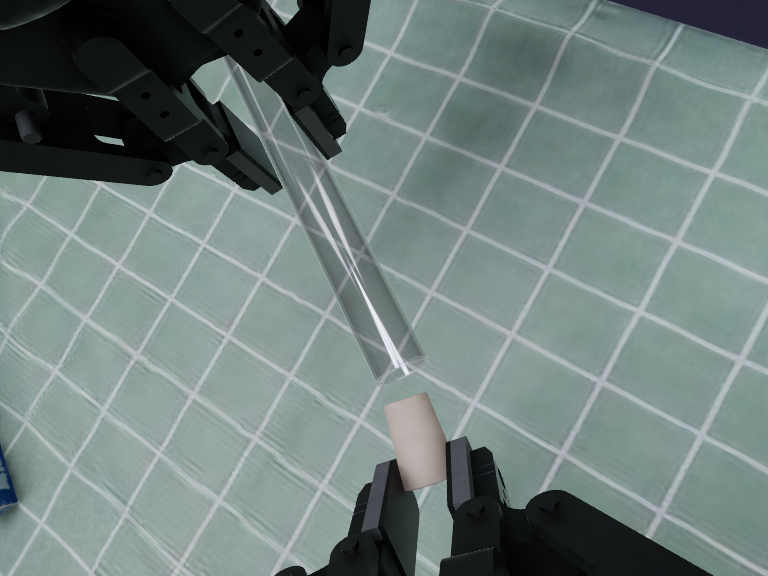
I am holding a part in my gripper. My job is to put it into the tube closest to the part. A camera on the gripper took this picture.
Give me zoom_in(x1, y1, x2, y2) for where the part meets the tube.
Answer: zoom_in(320, 300, 530, 510)
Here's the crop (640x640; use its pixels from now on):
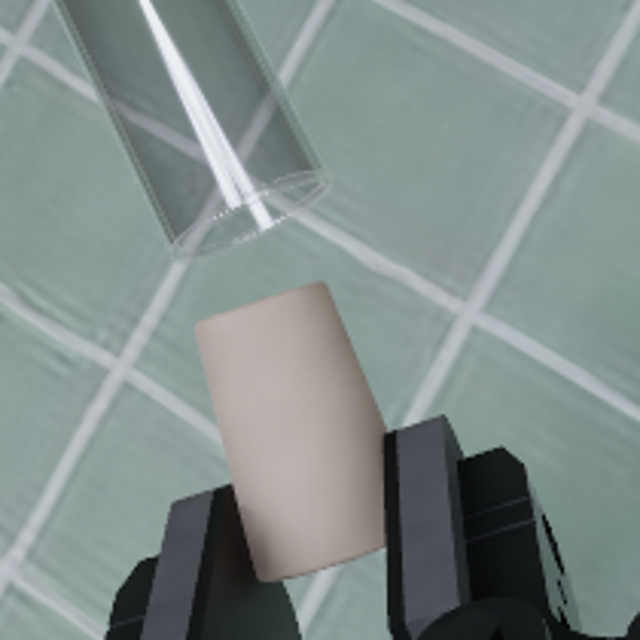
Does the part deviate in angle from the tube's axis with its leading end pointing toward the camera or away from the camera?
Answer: Toward
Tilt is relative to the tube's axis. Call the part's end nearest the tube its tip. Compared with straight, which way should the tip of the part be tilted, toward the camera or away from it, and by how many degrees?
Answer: Away from the camera, 7°
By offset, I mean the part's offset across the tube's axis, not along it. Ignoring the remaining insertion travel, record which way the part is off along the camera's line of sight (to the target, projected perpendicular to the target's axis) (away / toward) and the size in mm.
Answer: Away, 4 mm
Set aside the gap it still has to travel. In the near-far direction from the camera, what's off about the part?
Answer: It's too far from the camera.
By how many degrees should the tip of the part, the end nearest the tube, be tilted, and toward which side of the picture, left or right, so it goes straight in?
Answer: 8° to the left
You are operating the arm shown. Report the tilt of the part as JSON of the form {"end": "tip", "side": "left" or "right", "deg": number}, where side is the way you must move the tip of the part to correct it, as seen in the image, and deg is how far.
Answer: {"end": "tip", "side": "left", "deg": 8}
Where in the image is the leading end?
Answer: [258, 301]
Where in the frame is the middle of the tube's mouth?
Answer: [254, 222]
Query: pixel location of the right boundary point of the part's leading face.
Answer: [325, 279]
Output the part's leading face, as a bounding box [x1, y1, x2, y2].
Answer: [191, 279, 325, 324]
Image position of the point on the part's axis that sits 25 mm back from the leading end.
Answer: [333, 527]
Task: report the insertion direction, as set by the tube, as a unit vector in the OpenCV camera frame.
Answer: [-0.43, -0.84, 0.33]
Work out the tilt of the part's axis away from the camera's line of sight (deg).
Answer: 88°
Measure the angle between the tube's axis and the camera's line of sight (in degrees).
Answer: 79°
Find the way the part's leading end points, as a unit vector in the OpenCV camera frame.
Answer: [-0.31, -0.93, 0.21]
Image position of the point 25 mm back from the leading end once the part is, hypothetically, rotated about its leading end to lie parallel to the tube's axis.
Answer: [363, 516]
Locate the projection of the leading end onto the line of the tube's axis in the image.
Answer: [284, 282]
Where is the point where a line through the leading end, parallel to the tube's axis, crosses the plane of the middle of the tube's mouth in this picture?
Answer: [230, 242]
